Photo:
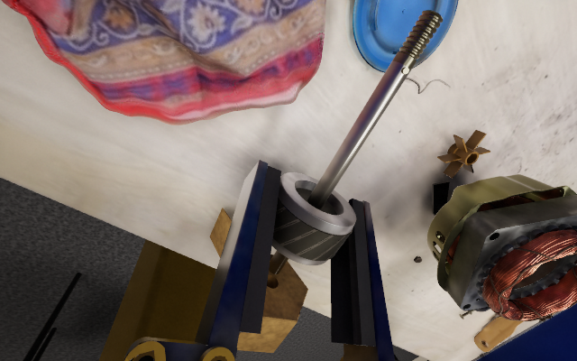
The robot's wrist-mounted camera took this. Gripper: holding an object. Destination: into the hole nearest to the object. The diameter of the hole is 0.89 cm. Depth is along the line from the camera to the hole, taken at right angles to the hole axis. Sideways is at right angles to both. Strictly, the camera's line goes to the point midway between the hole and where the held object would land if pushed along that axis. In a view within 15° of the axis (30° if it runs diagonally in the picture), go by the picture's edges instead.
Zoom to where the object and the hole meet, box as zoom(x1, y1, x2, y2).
zoom(240, 220, 340, 320)
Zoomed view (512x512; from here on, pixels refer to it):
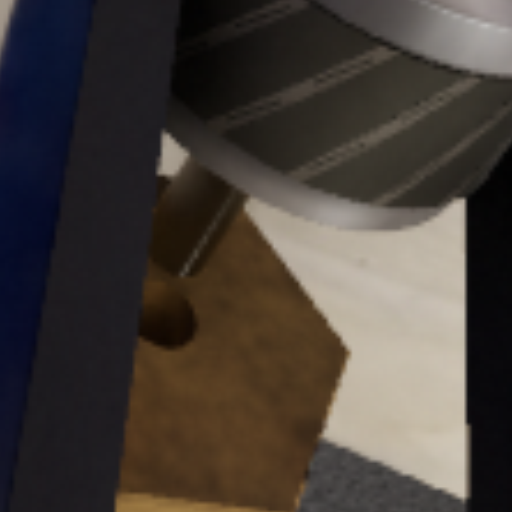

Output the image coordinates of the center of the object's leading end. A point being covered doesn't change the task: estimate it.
(172, 250)

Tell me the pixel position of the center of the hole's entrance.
(160, 313)

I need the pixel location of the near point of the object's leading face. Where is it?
(157, 272)

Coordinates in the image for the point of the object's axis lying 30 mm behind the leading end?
(292, 59)

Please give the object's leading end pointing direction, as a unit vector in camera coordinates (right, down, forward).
[-0.45, 0.81, 0.38]

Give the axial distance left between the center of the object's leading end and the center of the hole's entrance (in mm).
2.9 mm

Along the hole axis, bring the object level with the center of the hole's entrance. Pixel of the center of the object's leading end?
(161, 267)

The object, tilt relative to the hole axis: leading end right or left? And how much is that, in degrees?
0°

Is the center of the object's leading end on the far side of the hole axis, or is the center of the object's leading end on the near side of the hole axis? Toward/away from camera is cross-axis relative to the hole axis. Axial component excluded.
far side

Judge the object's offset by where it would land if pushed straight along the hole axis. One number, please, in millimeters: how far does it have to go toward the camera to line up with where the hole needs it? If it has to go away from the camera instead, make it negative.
+5.9 mm
